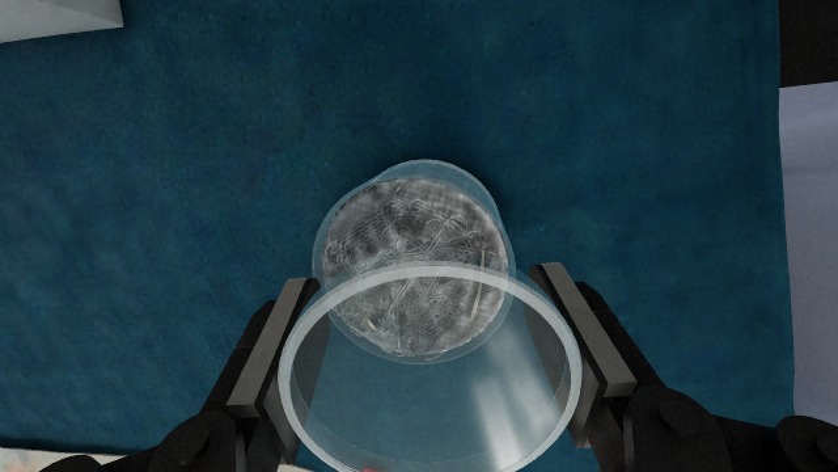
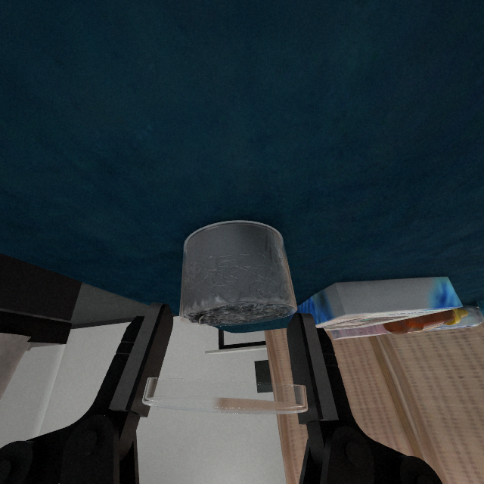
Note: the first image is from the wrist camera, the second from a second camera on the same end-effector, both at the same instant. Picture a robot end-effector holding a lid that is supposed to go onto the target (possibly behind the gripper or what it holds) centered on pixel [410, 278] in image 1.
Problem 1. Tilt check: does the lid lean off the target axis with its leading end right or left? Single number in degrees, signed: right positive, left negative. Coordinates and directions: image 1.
-9

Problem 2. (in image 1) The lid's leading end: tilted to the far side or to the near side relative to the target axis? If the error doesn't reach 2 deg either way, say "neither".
Near side

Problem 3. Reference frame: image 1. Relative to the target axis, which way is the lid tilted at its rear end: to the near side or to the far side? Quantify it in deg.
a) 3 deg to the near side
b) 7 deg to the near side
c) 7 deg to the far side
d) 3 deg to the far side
d

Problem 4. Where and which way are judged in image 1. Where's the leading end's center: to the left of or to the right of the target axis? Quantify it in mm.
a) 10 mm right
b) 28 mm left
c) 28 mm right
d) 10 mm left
a

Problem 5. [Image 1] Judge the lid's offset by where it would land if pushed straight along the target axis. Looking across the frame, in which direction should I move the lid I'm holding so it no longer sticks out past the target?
To the left.

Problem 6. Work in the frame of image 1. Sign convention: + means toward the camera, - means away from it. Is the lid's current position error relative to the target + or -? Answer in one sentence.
The error is -.
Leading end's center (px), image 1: [429, 371]
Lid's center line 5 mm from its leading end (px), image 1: [430, 389]
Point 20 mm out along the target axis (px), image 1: [396, 316]
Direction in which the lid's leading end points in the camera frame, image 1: [-0.01, -0.39, 0.92]
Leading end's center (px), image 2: [227, 382]
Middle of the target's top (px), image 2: [239, 317]
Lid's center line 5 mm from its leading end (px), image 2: [226, 397]
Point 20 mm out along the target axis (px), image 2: [242, 364]
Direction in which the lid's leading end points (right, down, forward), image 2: [0.04, -0.82, 0.57]
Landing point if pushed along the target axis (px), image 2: [224, 315]
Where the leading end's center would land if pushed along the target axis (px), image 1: [438, 311]

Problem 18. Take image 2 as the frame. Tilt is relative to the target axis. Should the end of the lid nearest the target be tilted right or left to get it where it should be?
left

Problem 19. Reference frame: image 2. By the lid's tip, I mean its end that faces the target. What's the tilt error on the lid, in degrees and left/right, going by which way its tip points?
7° right

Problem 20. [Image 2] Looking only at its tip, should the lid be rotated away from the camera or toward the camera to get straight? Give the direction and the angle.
Toward the camera, 6°

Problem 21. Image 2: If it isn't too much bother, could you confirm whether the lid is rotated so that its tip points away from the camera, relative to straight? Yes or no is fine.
Yes
